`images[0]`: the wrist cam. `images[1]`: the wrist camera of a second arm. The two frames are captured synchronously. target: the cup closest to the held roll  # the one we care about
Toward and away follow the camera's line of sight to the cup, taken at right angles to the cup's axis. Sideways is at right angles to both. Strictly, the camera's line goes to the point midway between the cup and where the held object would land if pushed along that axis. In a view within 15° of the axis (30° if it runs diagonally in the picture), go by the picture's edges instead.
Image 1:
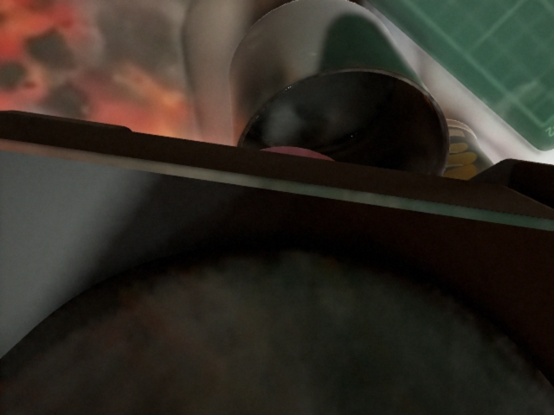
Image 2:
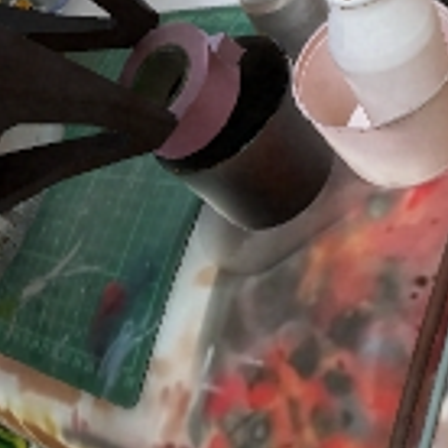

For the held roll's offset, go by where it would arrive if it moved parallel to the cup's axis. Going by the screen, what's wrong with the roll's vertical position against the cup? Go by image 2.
It's low

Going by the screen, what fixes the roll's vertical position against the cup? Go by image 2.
Bring it higher

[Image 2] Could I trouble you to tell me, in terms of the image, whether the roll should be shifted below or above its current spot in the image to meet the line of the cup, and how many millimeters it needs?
Above, 7.1 mm

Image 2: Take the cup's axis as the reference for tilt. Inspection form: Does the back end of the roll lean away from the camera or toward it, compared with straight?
The back end leans 9° toward the camera.

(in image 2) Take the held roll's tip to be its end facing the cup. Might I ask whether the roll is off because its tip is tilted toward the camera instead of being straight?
No

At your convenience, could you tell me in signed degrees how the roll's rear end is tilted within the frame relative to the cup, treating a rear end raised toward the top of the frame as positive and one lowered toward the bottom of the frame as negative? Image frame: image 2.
-10°

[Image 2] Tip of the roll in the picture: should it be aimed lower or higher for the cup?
lower

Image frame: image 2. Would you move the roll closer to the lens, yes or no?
No

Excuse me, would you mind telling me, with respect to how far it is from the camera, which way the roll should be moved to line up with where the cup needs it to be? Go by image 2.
Farther from the camera

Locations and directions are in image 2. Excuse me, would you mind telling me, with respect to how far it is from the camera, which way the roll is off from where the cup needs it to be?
Too near the camera
